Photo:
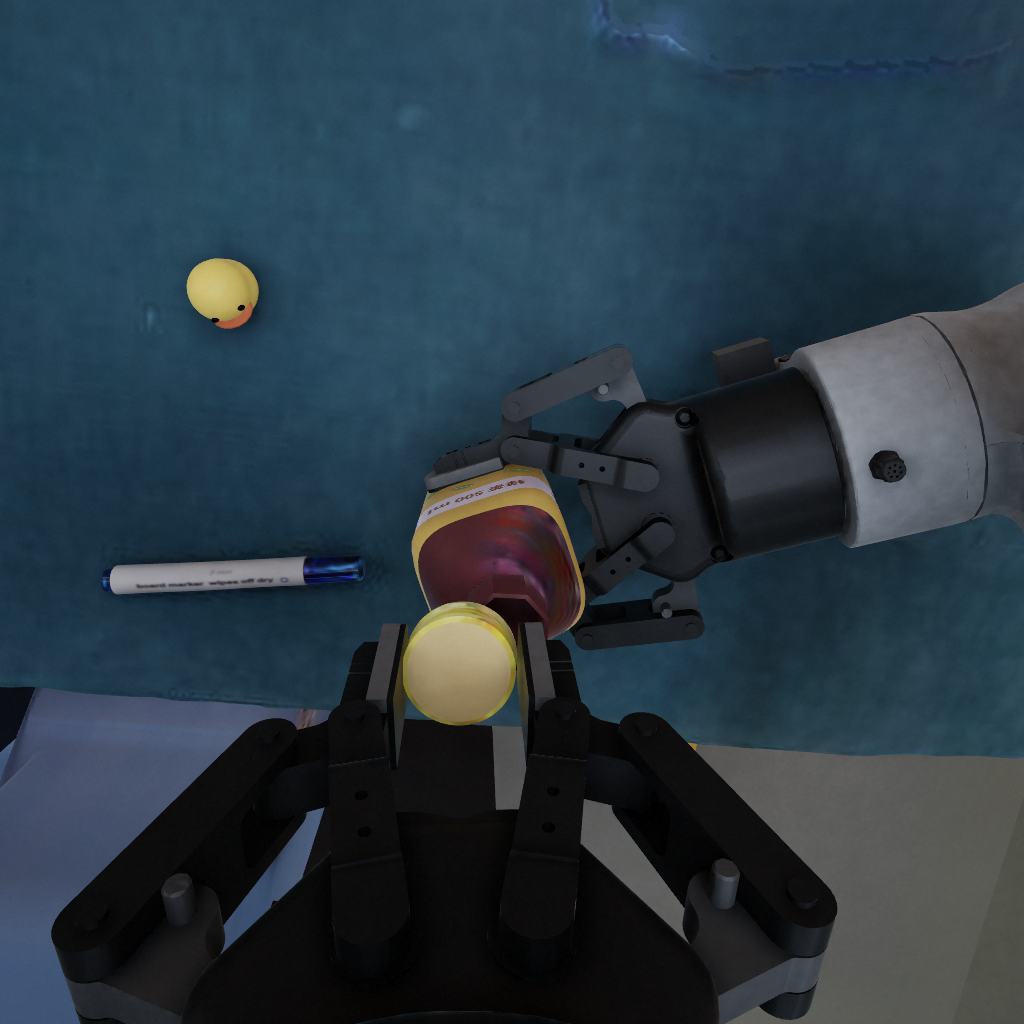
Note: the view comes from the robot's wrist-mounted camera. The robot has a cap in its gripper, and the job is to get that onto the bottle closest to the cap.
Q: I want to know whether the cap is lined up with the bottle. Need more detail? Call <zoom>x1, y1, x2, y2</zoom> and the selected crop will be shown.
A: <zoom>320, 500, 600, 780</zoom>
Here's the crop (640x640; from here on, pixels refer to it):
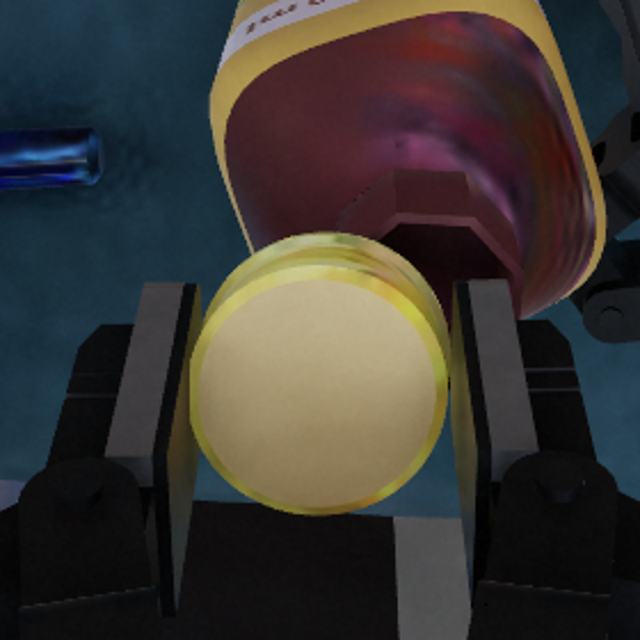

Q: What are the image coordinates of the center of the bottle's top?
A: (428, 303)

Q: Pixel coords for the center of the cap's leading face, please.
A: (325, 353)

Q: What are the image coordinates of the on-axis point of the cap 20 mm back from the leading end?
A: (322, 388)

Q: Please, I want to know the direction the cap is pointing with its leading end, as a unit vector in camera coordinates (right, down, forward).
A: [-0.05, -0.02, 1.00]

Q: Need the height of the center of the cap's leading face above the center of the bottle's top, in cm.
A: 0.9 cm

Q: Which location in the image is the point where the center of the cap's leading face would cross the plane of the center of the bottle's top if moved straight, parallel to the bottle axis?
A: (326, 325)

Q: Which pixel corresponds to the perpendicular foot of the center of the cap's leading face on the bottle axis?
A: (431, 330)

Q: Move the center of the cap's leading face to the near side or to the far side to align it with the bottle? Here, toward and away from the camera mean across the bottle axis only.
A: near side

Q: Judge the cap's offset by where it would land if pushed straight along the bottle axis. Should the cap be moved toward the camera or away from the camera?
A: toward the camera

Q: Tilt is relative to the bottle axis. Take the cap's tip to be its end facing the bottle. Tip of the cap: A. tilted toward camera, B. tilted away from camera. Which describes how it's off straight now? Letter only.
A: B

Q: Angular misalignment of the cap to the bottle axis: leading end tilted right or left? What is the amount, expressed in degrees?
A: 0 deg

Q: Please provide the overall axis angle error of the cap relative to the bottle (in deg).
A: 12 deg
